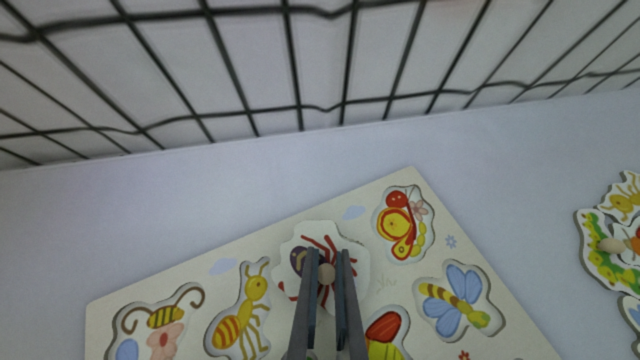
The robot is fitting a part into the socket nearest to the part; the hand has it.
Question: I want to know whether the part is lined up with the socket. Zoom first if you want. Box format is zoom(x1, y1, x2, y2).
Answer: zoom(240, 160, 440, 360)
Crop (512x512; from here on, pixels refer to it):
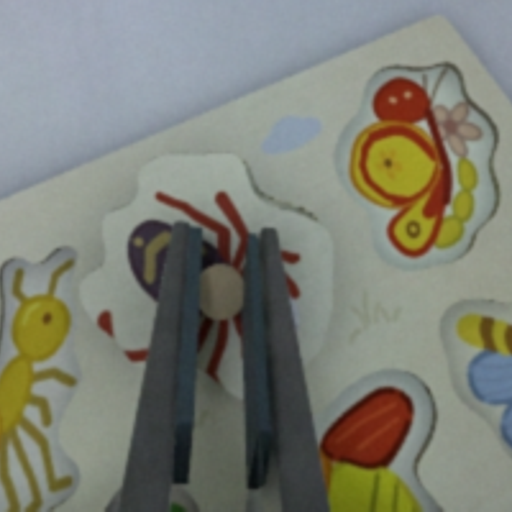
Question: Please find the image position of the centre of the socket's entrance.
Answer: (224, 254)
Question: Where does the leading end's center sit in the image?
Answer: (209, 273)
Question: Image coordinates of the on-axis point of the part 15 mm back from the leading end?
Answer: (210, 293)
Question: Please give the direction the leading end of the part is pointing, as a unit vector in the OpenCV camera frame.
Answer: [-0.01, 0.09, 1.00]
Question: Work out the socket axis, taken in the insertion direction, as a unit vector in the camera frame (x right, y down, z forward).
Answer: [0.02, 0.43, 0.90]
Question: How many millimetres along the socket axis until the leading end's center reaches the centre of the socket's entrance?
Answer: Can't tell exactly from nearly end-on: roughly 25 to 44 mm. A look from the side would settle it.
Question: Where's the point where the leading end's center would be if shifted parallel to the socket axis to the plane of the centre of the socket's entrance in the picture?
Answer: (210, 279)
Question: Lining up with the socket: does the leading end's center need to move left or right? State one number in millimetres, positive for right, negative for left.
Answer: 4.6
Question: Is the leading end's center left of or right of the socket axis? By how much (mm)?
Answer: left, 4.6 mm
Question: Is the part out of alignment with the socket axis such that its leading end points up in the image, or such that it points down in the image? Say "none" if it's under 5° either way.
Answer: up
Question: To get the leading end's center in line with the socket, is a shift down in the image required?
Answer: no
